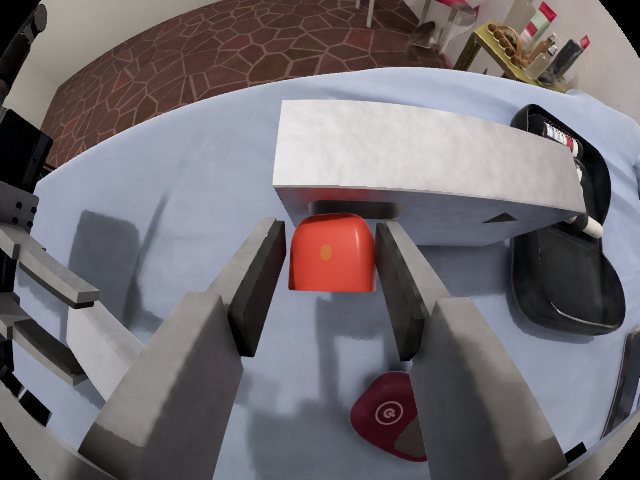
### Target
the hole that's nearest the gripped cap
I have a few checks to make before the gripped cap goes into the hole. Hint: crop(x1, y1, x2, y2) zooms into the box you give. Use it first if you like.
crop(210, 100, 460, 350)
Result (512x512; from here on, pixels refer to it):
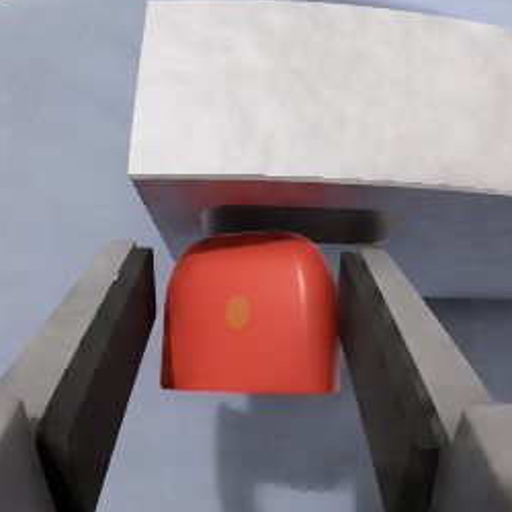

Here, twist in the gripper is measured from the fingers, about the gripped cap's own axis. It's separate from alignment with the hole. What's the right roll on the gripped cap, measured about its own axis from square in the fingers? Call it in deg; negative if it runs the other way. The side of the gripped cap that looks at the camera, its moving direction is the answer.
-18
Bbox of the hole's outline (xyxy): [197, 204, 412, 245]
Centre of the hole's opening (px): (300, 227)

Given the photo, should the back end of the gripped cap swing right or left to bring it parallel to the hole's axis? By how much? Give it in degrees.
0°
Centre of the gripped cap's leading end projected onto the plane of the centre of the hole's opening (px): (253, 225)
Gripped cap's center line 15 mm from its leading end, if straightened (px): (251, 327)

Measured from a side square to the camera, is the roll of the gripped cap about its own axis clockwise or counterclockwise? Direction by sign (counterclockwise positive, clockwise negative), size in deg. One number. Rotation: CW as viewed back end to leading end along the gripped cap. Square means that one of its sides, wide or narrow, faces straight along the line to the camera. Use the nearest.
17

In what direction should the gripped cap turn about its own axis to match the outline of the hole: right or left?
Right
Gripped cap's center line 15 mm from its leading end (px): (252, 327)
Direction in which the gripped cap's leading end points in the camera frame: [0.02, -0.98, 0.17]
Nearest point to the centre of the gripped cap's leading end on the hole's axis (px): (300, 239)
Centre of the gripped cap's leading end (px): (253, 238)
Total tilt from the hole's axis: 1°
